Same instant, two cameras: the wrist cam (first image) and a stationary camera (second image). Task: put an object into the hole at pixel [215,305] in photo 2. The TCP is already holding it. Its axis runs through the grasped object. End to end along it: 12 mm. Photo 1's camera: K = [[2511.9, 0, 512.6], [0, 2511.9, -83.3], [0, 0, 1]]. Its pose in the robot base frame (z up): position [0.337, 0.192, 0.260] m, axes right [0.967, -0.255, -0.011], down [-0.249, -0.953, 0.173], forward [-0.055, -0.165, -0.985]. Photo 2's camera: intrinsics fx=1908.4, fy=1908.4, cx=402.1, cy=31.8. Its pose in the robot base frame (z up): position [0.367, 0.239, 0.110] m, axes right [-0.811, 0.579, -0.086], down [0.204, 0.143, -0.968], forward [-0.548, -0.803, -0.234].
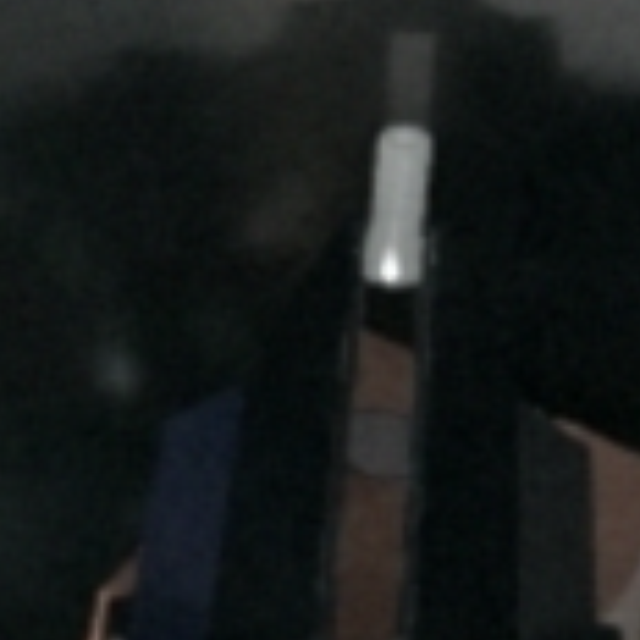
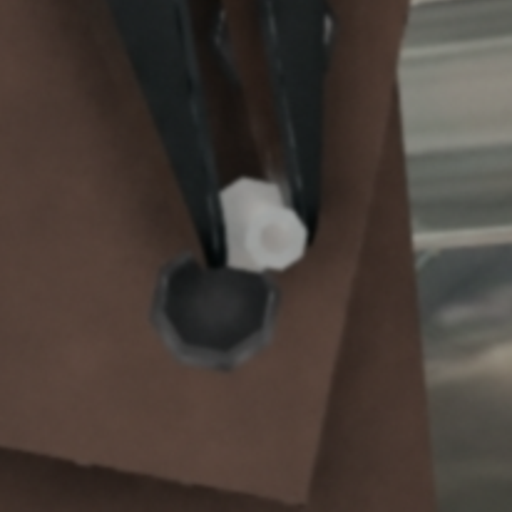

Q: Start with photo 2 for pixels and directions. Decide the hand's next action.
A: Swing the object's back end 7 degrees left, pivoting on its leading end. Shift the object 2 mm left and 8 mm down in the image. Then slide it straight in.
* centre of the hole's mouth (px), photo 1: [382, 444]
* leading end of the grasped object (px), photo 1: [391, 273]
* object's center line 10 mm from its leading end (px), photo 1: [402, 163]
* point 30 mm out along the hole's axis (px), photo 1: [459, 151]
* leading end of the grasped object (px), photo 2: [247, 223]
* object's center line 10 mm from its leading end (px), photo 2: [270, 235]
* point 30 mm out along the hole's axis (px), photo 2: [212, 354]
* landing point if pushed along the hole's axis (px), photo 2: [244, 207]
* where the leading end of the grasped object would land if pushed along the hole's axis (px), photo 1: [336, 489]

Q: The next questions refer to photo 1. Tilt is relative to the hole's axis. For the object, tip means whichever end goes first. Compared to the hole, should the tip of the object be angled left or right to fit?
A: Left.
